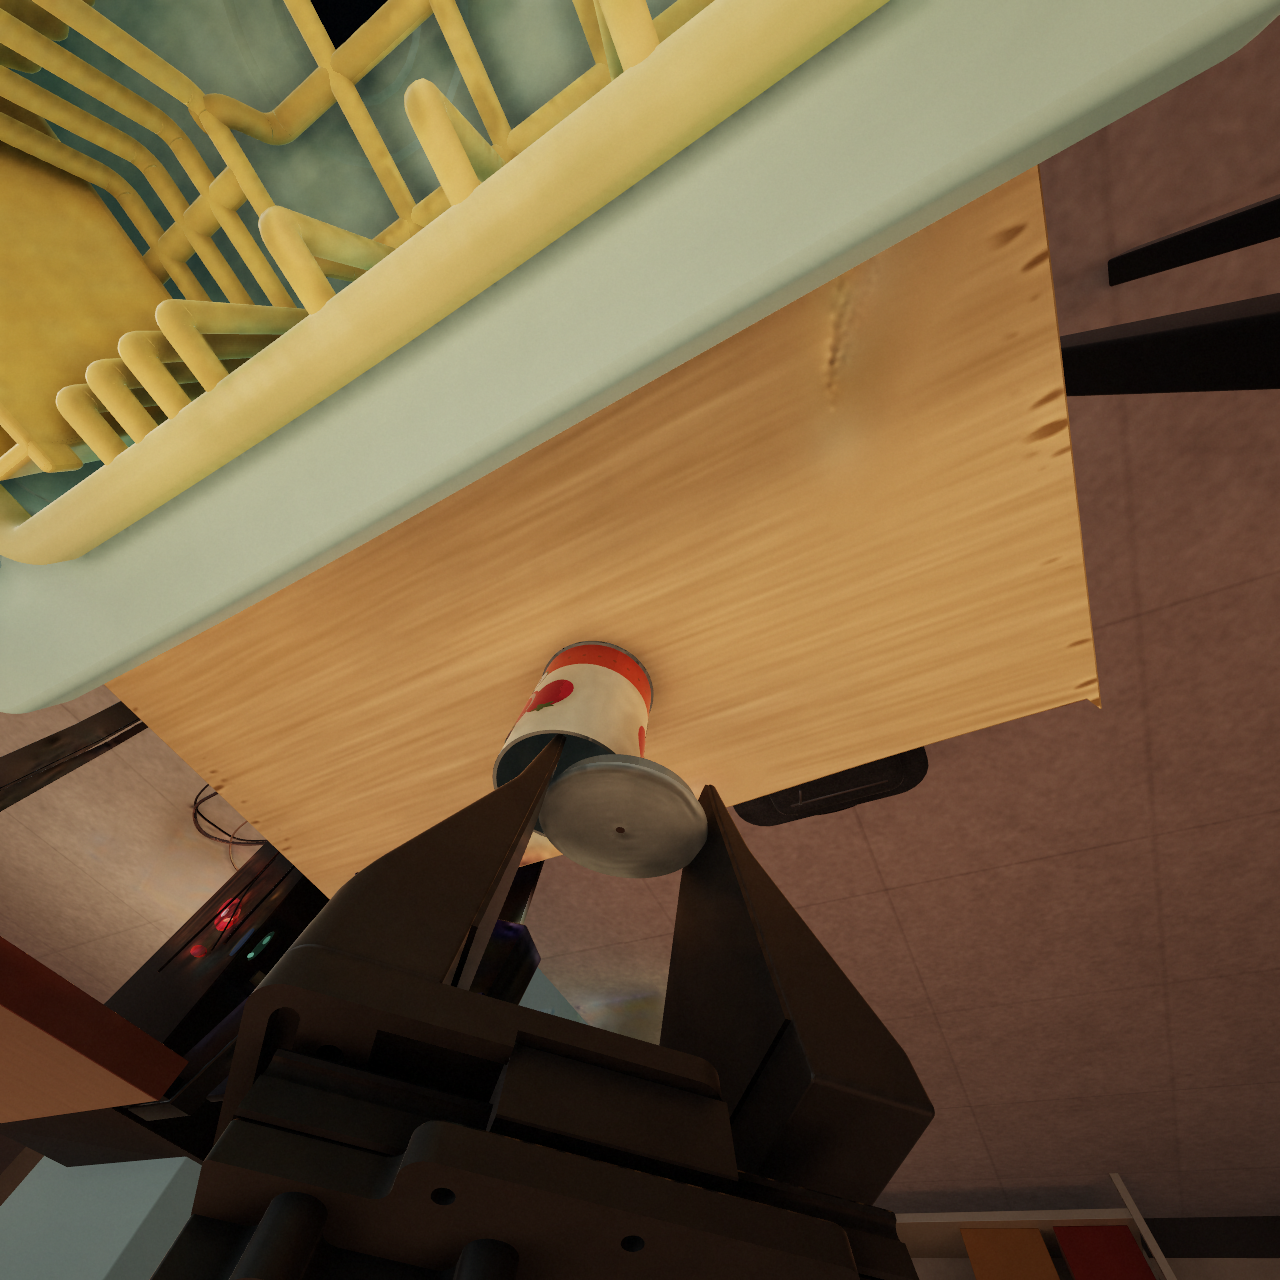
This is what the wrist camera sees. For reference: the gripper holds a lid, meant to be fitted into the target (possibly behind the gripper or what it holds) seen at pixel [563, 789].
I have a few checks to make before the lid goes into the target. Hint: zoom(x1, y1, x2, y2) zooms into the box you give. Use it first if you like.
zoom(440, 480, 880, 920)
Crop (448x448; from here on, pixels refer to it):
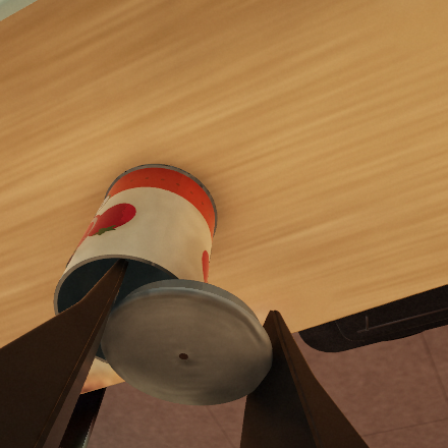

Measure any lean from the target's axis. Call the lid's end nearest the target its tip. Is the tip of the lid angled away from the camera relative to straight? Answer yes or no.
no

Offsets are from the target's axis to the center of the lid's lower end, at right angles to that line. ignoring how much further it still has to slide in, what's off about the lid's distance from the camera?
it's too close

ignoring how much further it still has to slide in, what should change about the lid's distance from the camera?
make it farther

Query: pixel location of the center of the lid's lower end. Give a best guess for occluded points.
[188, 332]

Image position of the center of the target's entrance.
[126, 315]

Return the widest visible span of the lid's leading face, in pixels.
149 px

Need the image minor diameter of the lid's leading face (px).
98 px

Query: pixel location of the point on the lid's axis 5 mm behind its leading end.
[185, 347]

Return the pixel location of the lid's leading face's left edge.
[115, 314]

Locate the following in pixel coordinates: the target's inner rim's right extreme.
[195, 332]

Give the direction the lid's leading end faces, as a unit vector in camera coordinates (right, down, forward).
[0.12, -0.52, 0.84]

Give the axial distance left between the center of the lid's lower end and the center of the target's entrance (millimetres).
7.7 mm

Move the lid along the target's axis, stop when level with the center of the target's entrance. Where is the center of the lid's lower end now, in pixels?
[191, 312]

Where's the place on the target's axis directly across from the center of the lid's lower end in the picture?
[119, 334]

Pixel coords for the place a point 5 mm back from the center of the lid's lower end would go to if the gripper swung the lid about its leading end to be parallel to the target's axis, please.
[186, 346]

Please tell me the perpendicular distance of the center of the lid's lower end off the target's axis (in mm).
19.9 mm
